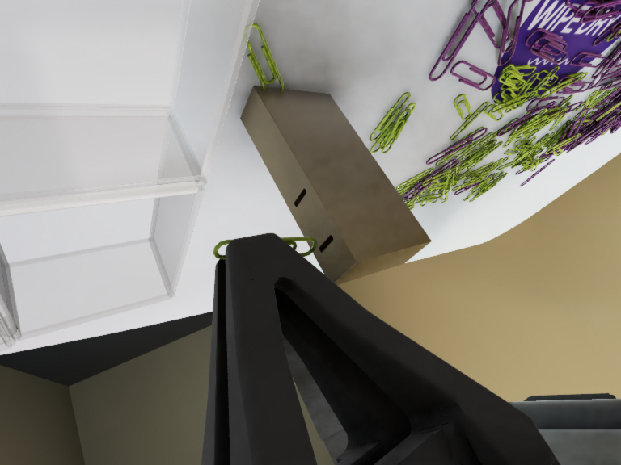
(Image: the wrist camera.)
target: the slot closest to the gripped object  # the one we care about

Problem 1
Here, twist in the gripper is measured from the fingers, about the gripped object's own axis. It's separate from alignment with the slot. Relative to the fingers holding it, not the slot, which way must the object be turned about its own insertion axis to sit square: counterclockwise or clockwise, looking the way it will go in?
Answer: Clockwise
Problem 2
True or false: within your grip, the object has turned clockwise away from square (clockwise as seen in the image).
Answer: False
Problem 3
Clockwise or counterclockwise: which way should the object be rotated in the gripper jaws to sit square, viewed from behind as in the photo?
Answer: Clockwise
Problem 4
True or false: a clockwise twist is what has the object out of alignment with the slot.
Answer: False
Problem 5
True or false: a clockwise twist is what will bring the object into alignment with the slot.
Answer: True
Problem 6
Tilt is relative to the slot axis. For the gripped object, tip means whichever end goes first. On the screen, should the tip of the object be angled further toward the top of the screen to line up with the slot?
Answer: Yes
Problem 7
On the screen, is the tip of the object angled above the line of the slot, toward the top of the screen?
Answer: No
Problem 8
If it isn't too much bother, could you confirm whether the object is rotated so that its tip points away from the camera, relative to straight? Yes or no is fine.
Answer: No
